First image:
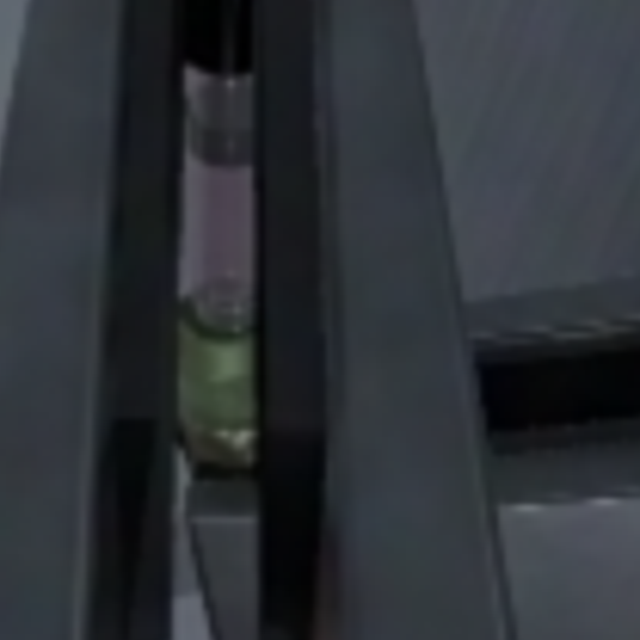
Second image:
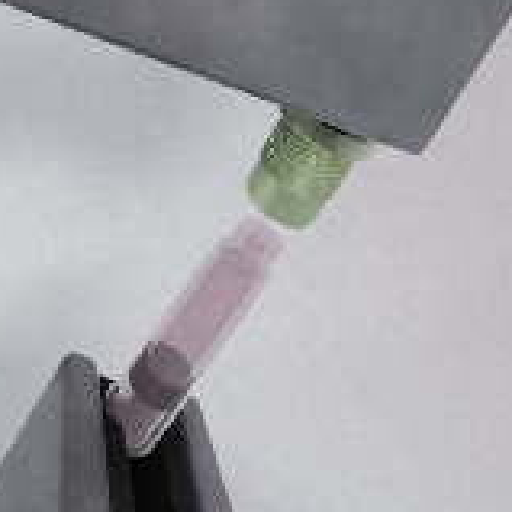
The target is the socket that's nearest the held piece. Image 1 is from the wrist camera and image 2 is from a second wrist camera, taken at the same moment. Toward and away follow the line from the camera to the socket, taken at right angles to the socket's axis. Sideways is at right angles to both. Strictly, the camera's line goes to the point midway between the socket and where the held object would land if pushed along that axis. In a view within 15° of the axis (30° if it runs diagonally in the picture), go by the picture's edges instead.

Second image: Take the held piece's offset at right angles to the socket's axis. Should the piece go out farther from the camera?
Yes
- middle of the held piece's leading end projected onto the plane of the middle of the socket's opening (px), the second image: (275, 213)
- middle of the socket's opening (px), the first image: (222, 309)
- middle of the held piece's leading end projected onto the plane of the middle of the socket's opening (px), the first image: (232, 328)
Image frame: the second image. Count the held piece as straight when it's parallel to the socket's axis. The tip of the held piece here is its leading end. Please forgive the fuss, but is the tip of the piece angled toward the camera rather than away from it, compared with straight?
No
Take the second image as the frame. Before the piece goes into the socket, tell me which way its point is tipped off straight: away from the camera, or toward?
Away
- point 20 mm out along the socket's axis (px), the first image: (198, 140)
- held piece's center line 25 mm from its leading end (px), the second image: (145, 398)
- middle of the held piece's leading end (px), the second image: (262, 234)
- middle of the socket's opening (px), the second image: (278, 204)
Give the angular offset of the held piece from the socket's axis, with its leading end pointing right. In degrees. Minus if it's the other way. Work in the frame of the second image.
4
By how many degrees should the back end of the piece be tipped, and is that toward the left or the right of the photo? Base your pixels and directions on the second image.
4°, toward the right.
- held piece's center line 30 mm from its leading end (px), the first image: (228, 37)
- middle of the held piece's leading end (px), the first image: (229, 306)
